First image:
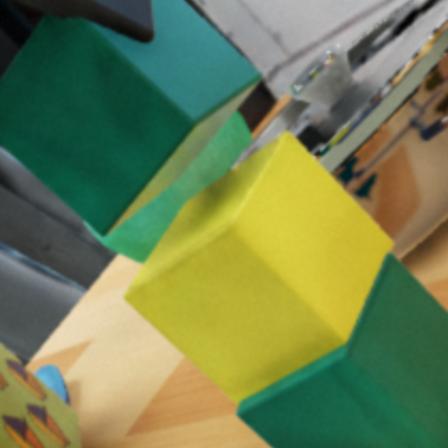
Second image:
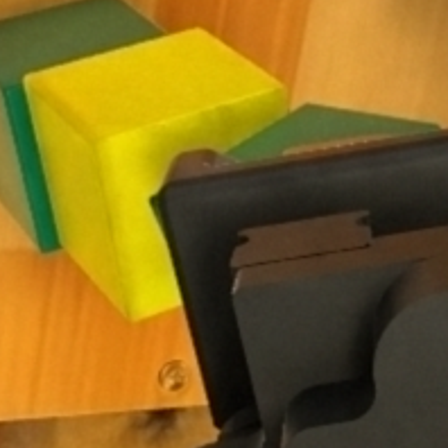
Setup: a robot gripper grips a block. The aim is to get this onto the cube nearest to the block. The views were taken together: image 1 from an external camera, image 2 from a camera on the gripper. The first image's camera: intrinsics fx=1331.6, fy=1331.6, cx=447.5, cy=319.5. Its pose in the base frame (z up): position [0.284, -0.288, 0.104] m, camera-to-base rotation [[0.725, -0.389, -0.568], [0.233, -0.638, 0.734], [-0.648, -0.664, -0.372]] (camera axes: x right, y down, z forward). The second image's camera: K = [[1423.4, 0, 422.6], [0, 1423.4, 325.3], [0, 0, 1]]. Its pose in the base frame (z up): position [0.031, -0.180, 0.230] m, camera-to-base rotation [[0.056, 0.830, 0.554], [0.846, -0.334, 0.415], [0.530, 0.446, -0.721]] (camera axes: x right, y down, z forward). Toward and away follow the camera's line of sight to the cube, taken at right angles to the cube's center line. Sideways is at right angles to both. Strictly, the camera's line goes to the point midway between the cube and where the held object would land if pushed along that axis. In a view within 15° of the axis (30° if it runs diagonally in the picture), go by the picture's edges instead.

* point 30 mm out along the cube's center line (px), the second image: (306, 295)
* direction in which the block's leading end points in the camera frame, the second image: [-0.65, -0.21, 0.73]
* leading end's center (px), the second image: (263, 237)

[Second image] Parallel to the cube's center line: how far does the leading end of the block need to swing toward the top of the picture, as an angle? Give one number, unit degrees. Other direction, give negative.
15
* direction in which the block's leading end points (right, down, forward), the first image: [0.72, 0.68, 0.12]
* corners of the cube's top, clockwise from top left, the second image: (92, 142), (288, 84), (309, 261), (130, 326)
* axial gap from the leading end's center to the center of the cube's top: 8.8 mm

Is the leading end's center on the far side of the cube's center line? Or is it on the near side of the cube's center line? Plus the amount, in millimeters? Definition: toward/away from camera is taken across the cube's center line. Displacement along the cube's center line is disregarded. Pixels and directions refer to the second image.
far side, 4.4 mm

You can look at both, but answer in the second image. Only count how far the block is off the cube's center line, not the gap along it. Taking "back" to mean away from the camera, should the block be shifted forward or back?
forward
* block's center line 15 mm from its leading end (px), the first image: (120, 95)
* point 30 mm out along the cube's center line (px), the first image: (74, 85)
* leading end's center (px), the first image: (185, 155)
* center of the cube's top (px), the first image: (204, 211)
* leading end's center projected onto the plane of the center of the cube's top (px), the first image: (222, 191)
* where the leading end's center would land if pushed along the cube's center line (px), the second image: (236, 213)

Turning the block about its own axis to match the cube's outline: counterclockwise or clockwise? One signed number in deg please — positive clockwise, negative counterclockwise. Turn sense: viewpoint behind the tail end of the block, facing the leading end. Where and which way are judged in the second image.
9
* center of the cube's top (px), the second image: (208, 206)
